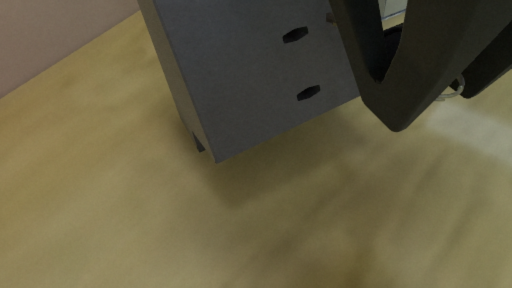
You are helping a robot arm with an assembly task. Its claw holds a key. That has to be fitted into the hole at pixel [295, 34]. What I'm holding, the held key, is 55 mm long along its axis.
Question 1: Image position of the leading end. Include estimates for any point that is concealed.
(327, 14)
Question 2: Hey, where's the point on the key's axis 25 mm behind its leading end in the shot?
(377, 41)
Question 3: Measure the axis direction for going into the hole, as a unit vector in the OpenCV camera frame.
[-0.39, -0.38, 0.84]
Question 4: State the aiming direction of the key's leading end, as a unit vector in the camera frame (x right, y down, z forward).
[-0.45, -0.53, 0.72]
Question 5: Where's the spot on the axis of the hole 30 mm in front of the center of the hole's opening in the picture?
(346, 50)
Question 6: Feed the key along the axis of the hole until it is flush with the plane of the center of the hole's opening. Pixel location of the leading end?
(315, 12)
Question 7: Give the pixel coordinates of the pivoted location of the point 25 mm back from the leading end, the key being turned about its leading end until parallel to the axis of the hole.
(376, 23)
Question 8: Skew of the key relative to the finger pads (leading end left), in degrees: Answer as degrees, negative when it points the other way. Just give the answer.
3
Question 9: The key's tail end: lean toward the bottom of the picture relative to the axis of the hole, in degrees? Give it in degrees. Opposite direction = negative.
10
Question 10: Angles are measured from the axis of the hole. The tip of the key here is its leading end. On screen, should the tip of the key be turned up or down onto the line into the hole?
down
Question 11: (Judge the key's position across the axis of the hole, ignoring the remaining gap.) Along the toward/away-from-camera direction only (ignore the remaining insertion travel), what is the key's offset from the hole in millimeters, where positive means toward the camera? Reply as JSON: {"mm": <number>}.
{"mm": -6}
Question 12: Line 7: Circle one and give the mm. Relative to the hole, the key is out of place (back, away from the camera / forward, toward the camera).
Back, away from the camera, 6 mm
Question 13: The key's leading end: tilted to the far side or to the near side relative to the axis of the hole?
near side
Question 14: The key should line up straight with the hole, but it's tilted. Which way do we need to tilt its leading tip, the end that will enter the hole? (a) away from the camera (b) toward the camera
a
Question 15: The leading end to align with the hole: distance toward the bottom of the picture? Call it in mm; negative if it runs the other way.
9
